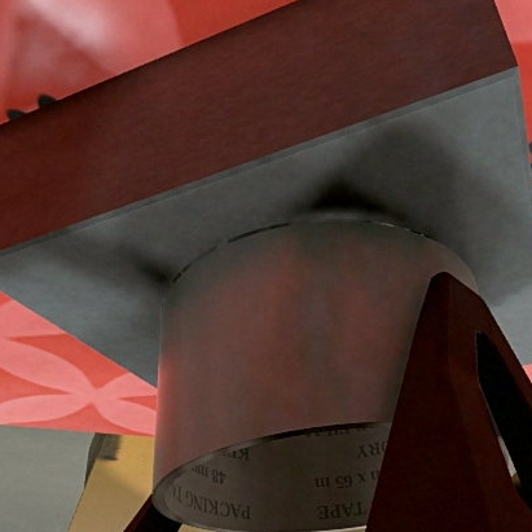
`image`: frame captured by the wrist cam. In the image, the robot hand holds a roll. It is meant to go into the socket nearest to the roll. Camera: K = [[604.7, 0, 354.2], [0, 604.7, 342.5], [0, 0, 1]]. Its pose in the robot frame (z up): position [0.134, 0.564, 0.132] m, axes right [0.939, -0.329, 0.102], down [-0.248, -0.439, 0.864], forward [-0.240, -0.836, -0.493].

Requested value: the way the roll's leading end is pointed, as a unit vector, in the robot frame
[-0.01, 0.01, -1.00]
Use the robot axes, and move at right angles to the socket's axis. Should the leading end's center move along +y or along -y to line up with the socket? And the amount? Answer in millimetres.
3.2 mm -y
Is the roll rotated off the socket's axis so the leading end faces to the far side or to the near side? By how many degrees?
0°
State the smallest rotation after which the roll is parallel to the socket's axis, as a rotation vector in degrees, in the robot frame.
[0, 0, 0]
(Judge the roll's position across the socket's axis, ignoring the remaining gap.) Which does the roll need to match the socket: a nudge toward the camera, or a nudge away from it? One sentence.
It needs a nudge away from the camera.
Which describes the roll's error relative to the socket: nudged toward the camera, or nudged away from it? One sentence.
It's nudged toward the camera.
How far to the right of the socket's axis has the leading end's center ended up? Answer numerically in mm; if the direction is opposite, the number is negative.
0.4
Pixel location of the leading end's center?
x=323, y=325
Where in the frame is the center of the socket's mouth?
x=321, y=322
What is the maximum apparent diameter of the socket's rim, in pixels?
314
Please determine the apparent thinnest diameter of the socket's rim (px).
169
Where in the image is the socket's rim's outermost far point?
x=328, y=389
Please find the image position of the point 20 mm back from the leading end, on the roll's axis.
x=330, y=393
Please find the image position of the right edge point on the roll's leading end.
x=475, y=310
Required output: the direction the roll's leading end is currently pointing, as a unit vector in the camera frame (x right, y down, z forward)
[-0.11, -0.87, 0.49]
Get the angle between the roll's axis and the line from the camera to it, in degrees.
59
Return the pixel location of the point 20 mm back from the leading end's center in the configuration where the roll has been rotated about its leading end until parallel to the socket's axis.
x=329, y=393
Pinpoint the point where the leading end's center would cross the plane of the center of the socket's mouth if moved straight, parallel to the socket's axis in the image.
x=322, y=316
